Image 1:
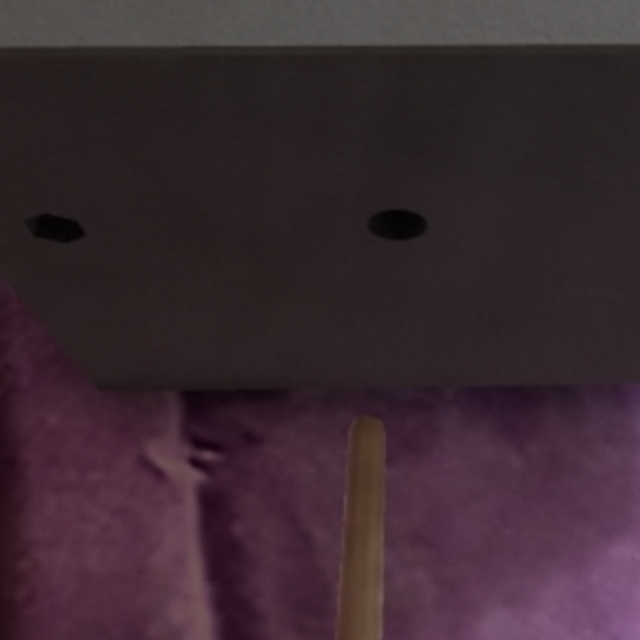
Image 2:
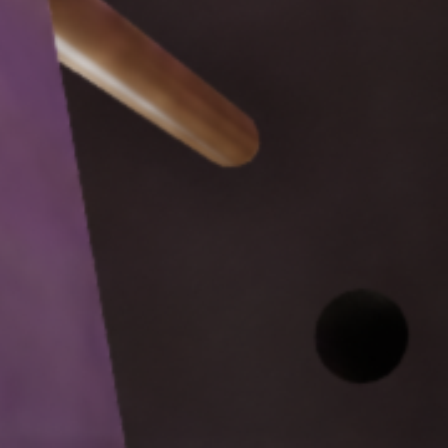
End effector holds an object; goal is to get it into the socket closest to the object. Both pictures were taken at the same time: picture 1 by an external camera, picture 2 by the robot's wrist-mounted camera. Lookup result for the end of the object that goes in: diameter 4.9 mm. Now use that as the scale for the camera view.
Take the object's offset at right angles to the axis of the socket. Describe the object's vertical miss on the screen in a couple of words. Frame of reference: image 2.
Too far up

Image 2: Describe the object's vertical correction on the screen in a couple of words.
Move it down
